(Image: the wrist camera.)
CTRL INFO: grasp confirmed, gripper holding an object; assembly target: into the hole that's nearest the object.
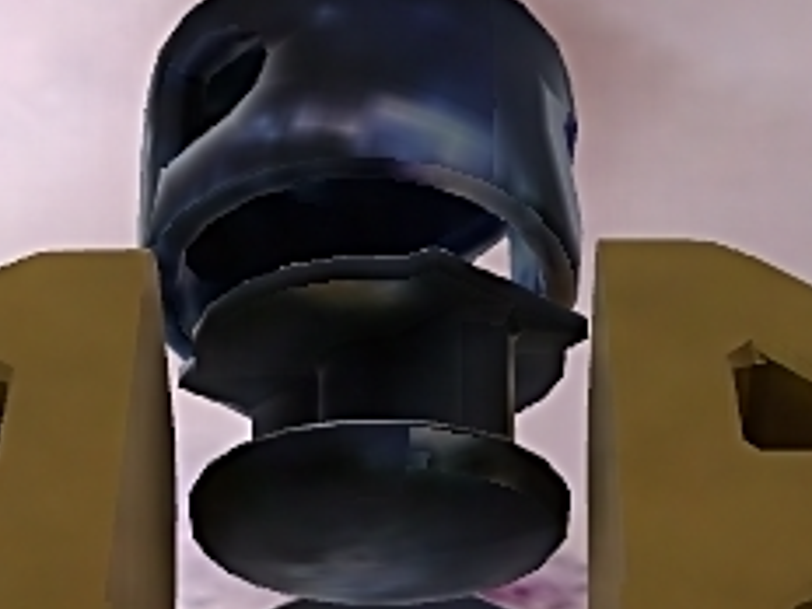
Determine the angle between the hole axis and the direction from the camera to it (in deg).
53

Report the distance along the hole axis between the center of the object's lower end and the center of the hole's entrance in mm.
3.5 mm

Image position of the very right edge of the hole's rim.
(542, 298)

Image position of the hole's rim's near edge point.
(359, 181)

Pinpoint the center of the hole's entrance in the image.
(359, 297)

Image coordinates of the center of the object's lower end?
(379, 337)

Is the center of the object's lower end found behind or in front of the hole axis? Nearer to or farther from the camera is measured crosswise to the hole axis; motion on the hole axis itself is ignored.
In front

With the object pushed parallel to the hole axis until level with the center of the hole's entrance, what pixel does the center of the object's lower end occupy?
(379, 260)

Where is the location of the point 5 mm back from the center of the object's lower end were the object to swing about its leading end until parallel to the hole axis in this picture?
(379, 454)

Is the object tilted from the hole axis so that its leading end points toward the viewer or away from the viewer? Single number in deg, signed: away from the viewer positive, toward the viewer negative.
-11

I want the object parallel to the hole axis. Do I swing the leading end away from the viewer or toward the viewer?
Away

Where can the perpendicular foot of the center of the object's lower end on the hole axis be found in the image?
(358, 375)

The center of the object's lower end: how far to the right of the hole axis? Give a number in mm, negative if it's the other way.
0.7

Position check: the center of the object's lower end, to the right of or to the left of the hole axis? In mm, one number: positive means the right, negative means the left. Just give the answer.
0.7

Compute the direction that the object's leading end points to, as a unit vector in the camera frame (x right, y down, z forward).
[0.01, -0.88, 0.47]
